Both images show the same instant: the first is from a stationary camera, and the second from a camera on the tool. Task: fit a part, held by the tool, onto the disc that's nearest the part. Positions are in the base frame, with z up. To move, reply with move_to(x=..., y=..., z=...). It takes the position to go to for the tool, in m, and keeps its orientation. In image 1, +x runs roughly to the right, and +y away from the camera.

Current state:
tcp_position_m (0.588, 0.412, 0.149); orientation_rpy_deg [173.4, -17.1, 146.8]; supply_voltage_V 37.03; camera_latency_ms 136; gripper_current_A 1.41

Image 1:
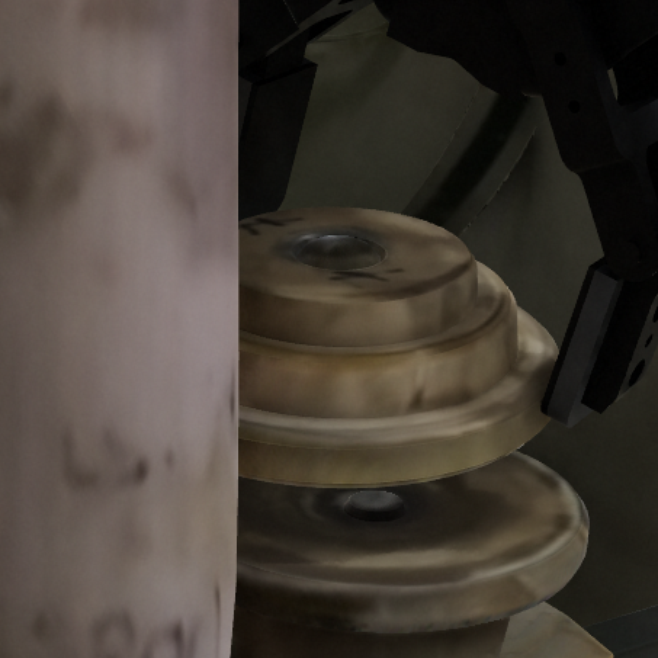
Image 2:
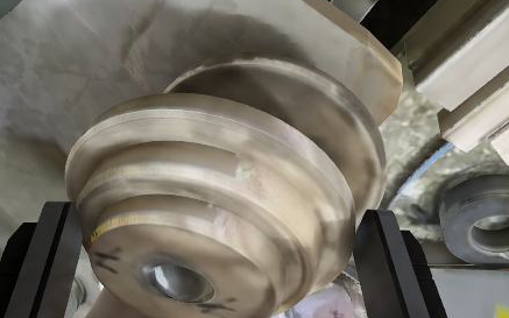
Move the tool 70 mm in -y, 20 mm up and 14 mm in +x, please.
move_to(x=0.602, y=0.342, z=0.169)
